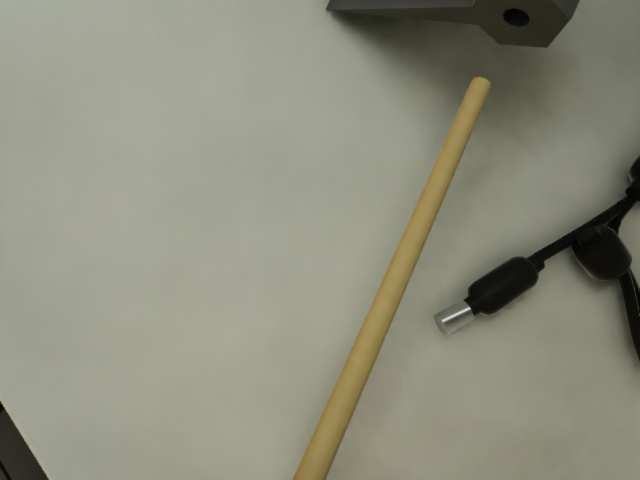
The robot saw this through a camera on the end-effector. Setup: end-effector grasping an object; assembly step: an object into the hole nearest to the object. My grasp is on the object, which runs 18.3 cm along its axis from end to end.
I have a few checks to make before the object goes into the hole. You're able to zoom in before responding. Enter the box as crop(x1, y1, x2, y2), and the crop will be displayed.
crop(320, 0, 600, 280)
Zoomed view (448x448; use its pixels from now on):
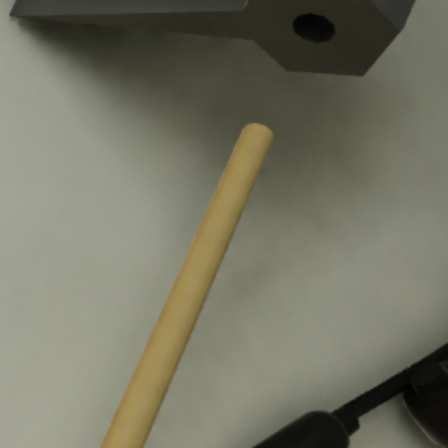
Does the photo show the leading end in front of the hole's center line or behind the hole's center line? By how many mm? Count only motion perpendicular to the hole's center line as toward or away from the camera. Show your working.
Leading end at [258, 133], hole at [313, 28]
Gap along the axis ≈ 11.0 mm
Pushed straight in, it lands at [288, 65]
Its miss has a component of 43.1 px away from the viewer
Scale that way ≈ 4.79 px/mm
Offset = 43.1 / 4.79 = 9.0 mm
Answer: 9.0 mm behind
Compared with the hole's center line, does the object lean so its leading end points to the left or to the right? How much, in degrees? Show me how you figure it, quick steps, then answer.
Leading end at [258, 133]
30 mm back along its center line: [175, 323]
If it were straight, that would be at [172, 328]
The difference has a component of 1.3 px to the right
At about 7.7 px/mm, that's 1.3 / 7.7 = 0.2 mm
Its back end leans asin(0.2 / 30) = 0° that way
Answer: 0°
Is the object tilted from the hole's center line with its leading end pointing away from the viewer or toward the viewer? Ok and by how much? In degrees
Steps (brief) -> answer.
If it were straight, the object would be seen about 61° from end-on
It's seen about 56° from end-on
Its back end leans 61 - 56 = 5° toward the viewer, so its leading end points away from the viewer
Answer: 5° away
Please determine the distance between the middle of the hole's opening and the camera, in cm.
11.8 cm
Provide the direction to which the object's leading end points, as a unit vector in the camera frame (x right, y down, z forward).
[0.42, -0.88, 0.20]
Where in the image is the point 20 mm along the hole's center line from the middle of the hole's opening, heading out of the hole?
[253, 164]
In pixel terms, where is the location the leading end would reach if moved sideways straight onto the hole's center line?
[281, 102]
